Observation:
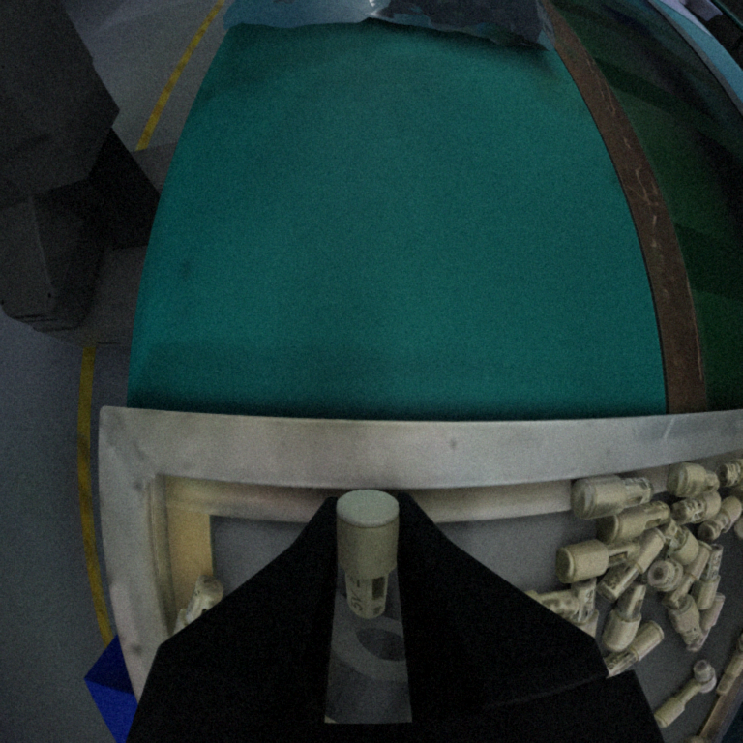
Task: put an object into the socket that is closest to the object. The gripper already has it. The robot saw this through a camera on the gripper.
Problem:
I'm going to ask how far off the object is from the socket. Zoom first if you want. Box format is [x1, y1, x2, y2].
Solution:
[200, 483, 460, 743]
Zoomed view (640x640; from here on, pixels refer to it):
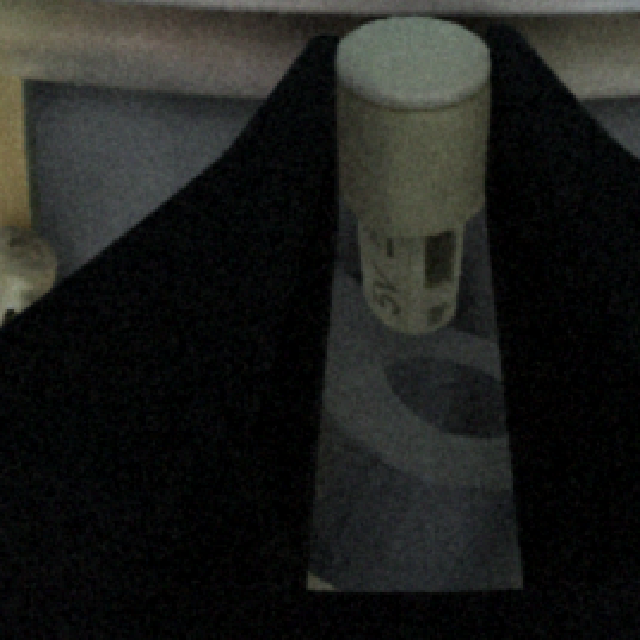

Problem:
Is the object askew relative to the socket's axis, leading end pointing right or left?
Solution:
Right

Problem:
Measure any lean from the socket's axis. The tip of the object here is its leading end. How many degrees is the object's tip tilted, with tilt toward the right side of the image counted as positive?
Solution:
12°

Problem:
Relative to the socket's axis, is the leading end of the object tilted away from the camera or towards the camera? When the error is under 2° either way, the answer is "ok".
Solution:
Away

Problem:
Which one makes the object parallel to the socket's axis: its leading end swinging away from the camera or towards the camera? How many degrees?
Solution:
25° towards

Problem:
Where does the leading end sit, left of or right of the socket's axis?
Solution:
Left

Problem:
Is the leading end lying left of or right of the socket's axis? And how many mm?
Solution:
11.8 mm left

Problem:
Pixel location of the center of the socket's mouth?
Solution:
(455, 395)

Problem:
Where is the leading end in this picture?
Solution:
(409, 301)

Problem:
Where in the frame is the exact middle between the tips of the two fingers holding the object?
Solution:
(411, 67)

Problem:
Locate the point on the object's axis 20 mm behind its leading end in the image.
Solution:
(410, 203)

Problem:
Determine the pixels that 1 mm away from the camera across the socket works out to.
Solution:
3.1

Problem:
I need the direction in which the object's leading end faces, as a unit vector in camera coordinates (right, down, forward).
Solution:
[-0.02, 0.98, 0.19]

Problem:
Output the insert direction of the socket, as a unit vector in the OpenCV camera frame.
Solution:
[-0.33, 0.93, -0.16]

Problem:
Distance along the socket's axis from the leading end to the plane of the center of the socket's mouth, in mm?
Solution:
14.0 mm

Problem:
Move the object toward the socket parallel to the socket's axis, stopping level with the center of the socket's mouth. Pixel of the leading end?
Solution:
(378, 374)
